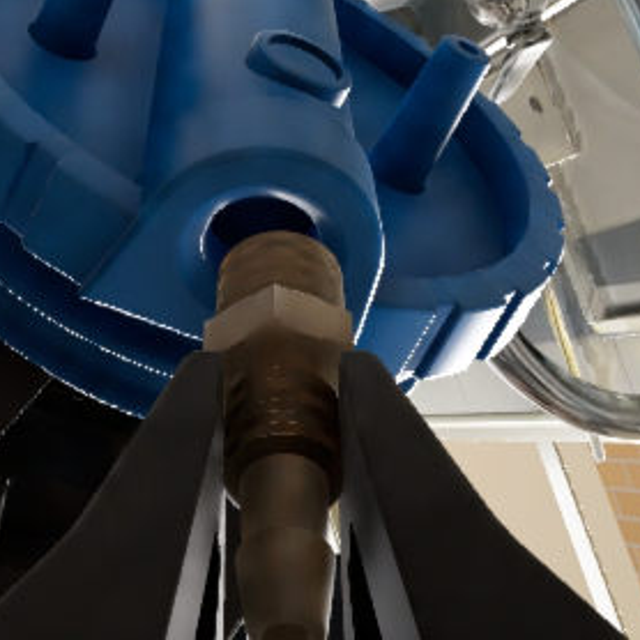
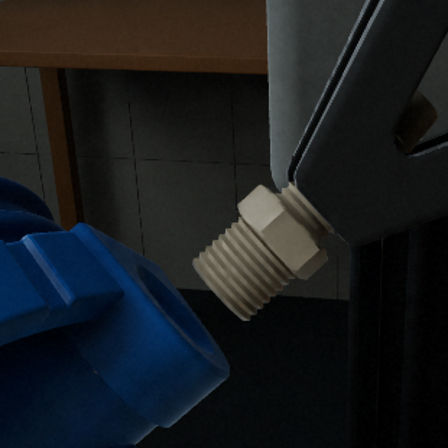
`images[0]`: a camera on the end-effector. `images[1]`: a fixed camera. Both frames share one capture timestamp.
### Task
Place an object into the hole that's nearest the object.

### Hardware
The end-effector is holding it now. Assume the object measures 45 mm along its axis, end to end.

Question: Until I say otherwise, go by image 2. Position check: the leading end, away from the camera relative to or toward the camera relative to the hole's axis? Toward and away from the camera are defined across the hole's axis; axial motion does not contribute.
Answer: Toward

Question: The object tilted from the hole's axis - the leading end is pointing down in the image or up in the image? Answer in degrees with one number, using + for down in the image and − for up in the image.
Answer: 2

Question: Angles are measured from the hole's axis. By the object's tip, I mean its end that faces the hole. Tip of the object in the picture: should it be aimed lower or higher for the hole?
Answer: higher
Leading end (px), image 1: [279, 278]
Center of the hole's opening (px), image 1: [261, 256]
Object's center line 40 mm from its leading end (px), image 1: [285, 590]
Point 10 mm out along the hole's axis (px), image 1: [262, 310]
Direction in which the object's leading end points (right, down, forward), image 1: [0.02, -0.48, 0.88]
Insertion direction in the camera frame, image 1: [0.01, -0.45, 0.89]
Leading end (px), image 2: [218, 292]
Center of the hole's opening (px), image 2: [175, 308]
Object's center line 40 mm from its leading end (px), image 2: [404, 122]
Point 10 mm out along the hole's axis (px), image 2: [221, 268]
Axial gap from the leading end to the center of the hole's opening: 7.3 mm
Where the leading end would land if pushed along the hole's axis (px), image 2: [184, 321]
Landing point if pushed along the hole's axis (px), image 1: [278, 239]

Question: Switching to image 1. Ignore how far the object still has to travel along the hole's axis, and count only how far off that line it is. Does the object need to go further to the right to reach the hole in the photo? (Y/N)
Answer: N

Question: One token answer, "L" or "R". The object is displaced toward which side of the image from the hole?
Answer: R
